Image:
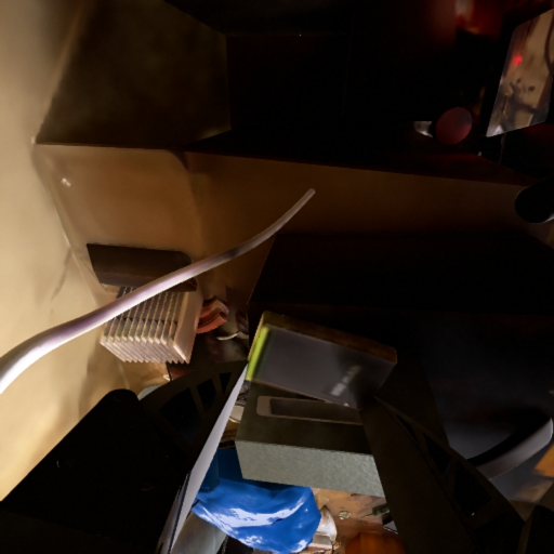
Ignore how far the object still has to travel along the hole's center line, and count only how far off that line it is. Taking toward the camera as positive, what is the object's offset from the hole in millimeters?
15.6 mm
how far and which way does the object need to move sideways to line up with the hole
9.1 mm right
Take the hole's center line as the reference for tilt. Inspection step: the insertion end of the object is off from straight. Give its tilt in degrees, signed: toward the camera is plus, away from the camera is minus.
-4°
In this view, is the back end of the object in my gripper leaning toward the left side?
No
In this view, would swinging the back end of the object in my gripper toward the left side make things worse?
No
